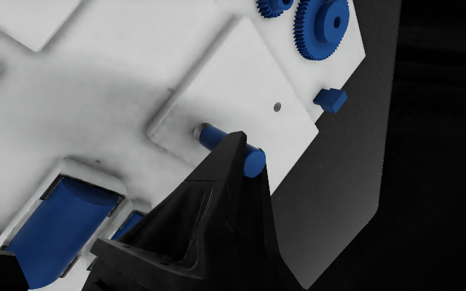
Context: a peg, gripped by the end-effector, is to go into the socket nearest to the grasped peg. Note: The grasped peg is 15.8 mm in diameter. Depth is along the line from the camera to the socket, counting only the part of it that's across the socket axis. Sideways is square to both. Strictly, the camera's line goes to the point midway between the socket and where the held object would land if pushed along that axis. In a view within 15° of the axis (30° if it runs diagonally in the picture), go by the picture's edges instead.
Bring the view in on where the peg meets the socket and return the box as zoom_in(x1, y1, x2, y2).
zoom_in(160, 100, 260, 200)
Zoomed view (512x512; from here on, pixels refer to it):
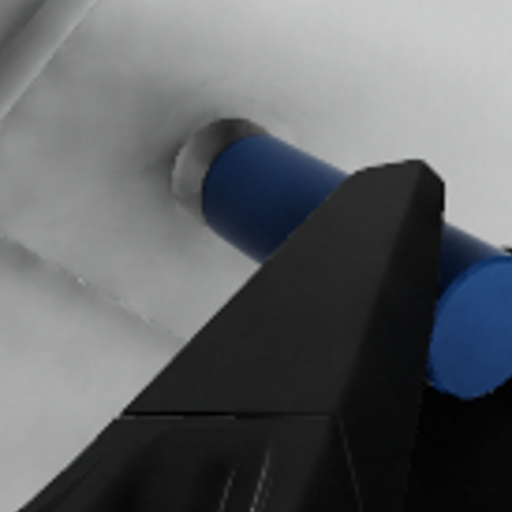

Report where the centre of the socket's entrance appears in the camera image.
(228, 173)

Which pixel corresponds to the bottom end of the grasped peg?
(251, 188)

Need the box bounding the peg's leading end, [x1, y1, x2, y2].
[198, 132, 300, 243]

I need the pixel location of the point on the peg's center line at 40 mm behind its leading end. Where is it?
(432, 296)

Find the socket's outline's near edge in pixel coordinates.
(187, 142)

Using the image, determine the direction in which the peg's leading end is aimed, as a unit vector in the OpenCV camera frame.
[-0.57, -0.32, 0.75]

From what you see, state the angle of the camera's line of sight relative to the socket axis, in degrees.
32°

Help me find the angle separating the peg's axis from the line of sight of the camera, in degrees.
34°

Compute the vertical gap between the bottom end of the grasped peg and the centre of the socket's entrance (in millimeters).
12.3 mm

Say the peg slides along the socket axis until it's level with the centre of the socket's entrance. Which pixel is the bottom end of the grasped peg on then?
(214, 159)

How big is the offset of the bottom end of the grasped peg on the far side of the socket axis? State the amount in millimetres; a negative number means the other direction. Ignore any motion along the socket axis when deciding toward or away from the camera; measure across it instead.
-3.3

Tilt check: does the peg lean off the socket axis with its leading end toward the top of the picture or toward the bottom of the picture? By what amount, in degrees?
down, 4°

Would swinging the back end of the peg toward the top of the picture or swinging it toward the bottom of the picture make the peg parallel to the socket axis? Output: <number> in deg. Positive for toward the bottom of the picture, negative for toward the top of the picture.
4

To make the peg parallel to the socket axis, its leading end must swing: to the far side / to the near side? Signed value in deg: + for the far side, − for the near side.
0
